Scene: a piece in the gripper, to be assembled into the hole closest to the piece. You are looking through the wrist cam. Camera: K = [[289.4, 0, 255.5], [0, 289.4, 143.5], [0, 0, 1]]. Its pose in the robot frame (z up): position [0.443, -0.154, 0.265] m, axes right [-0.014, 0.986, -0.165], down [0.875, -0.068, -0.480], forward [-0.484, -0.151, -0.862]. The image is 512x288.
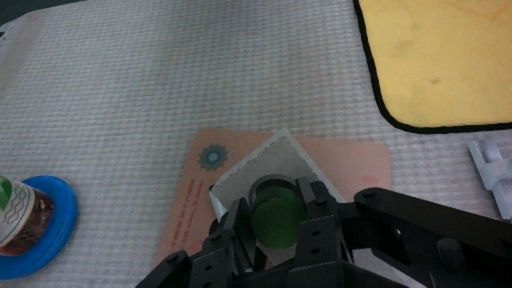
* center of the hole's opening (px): (277, 202)
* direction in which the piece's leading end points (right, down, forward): [0.05, -0.18, 0.98]
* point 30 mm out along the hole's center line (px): (274, 227)
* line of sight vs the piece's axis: 23°
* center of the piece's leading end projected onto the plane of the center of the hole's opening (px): (277, 204)
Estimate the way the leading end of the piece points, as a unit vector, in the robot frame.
[-0.64, -0.09, -0.77]
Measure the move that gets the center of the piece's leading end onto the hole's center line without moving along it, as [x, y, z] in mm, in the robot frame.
[-1.3, 0.0, 1.2]
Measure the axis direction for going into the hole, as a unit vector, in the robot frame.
[-0.67, 0.00, -0.74]
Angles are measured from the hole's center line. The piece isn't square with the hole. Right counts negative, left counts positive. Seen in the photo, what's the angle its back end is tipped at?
-4°
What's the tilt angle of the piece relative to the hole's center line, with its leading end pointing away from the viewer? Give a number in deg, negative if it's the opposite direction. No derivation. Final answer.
3
